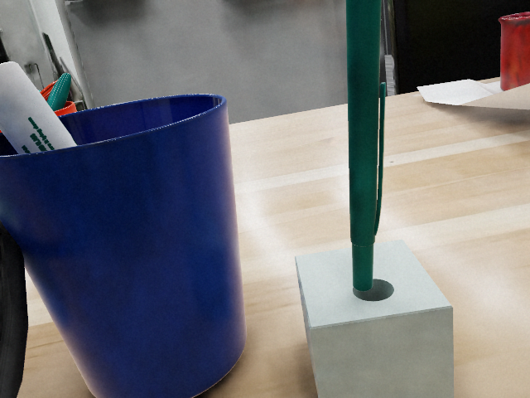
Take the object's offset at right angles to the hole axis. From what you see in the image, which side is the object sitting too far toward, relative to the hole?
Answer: The left
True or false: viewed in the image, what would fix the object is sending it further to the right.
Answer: True
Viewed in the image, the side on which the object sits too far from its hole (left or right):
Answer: Left
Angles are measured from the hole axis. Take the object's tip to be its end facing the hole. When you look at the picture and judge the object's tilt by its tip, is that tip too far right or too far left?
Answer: The tip is too far left.
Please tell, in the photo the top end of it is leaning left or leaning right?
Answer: right
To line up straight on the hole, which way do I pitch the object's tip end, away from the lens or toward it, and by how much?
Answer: Toward the lens, 3°
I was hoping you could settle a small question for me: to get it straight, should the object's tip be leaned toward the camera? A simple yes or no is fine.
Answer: Yes
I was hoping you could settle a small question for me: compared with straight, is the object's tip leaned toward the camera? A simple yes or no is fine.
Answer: No
